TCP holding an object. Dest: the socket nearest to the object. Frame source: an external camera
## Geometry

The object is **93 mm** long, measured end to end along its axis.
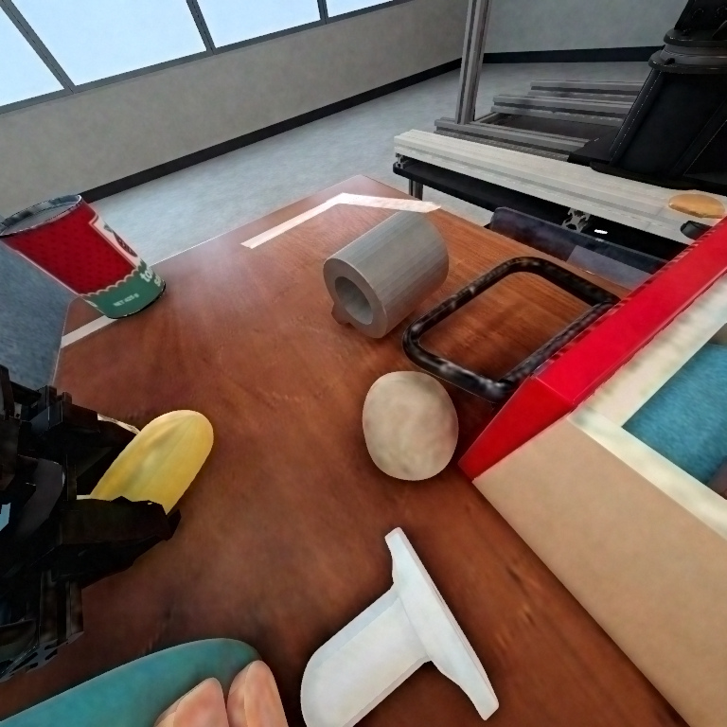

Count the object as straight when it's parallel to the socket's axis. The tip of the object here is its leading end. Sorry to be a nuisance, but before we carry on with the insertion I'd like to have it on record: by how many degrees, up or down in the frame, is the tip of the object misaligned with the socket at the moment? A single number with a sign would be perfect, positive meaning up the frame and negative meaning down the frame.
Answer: +15°
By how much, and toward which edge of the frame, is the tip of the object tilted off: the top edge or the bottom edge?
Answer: 15° toward the top edge
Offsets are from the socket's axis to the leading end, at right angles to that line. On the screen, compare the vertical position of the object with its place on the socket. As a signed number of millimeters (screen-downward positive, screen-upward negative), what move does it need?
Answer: +3 mm
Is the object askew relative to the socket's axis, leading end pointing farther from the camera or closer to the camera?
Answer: Closer
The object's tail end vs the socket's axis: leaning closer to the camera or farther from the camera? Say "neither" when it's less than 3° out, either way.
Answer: Farther
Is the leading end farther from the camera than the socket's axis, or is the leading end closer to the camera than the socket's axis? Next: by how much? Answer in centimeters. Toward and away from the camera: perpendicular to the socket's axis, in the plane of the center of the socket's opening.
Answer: 0.1 cm closer
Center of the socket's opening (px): (353, 301)
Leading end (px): (197, 415)
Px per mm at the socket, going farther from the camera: 0.7
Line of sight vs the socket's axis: 65°
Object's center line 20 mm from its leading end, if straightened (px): (154, 447)
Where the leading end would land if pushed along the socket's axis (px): (351, 297)
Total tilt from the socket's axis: 22°
